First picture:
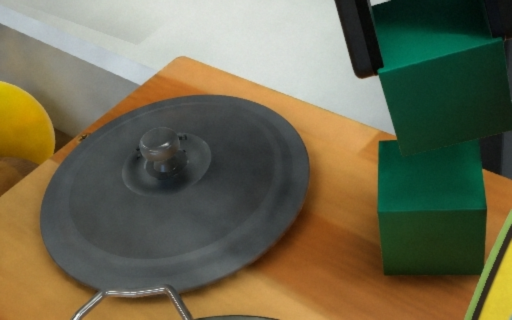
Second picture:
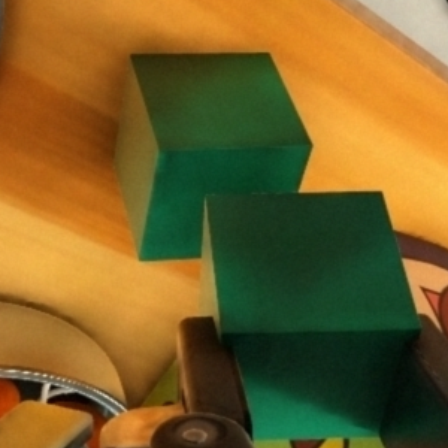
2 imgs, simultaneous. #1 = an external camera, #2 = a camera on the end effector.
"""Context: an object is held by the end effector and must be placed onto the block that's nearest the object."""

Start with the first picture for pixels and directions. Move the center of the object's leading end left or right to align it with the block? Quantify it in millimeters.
left, 5.1 mm
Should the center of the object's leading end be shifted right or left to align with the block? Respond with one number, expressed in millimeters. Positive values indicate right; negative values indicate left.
-5.1
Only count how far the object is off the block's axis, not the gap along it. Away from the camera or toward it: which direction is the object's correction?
Toward the camera.
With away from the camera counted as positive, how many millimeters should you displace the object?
-6.6 mm
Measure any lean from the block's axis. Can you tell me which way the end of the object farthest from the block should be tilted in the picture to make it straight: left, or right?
Right
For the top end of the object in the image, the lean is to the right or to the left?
left
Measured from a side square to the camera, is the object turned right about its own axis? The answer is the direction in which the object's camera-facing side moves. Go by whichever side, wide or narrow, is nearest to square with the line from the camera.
yes
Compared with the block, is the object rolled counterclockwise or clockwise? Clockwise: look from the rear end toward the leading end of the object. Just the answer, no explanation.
counterclockwise
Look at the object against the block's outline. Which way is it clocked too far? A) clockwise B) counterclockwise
B
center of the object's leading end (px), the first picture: [447, 108]
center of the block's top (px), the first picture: [429, 172]
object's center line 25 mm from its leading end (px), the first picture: [431, 36]
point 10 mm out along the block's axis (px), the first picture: [428, 147]
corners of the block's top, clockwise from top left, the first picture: [377, 139], [478, 135], [488, 209], [376, 212]
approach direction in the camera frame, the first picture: [0.17, 0.71, 0.68]
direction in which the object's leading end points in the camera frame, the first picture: [0.33, 0.68, 0.66]
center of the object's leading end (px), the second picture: [285, 250]
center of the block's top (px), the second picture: [223, 206]
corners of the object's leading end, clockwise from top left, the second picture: [205, 193], [383, 189], [356, 301], [197, 305]
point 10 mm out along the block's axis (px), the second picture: [237, 243]
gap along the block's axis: 18.3 mm
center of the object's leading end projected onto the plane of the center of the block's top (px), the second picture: [257, 180]
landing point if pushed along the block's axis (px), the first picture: [447, 156]
